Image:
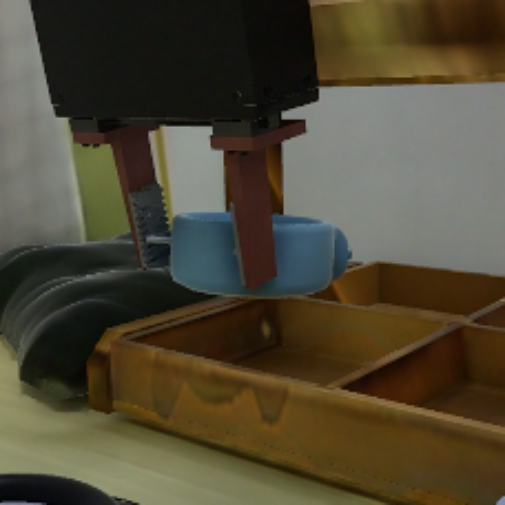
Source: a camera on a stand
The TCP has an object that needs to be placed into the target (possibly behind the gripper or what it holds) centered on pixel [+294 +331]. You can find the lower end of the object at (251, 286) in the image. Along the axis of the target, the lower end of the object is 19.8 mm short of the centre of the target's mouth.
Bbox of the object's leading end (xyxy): [178, 276, 321, 299]
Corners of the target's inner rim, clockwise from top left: (126, 340), (273, 294), (453, 323), (325, 386)
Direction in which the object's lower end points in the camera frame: [-0.06, 1.00, 0.08]
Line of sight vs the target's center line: 74 degrees
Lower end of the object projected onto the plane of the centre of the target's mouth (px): (251, 322)
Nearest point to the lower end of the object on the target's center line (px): (294, 294)

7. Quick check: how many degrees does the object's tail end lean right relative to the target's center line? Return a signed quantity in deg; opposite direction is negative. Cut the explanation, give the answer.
+4

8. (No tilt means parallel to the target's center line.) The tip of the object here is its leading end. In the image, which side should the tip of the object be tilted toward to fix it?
Right

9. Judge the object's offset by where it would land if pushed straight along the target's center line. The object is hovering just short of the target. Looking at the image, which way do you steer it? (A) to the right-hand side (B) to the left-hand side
A

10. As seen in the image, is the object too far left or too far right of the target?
Too far left

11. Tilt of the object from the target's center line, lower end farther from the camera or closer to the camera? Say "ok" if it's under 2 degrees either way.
Closer

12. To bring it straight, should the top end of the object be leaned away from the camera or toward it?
Lean it 4 degrees toward the camera.

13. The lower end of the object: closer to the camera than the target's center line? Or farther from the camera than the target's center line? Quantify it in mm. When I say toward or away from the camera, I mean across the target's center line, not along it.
Can't tell exactly from this view: probably between 6.0 mm farther and 24.0 mm farther. I'd look again from closer, or from another side.
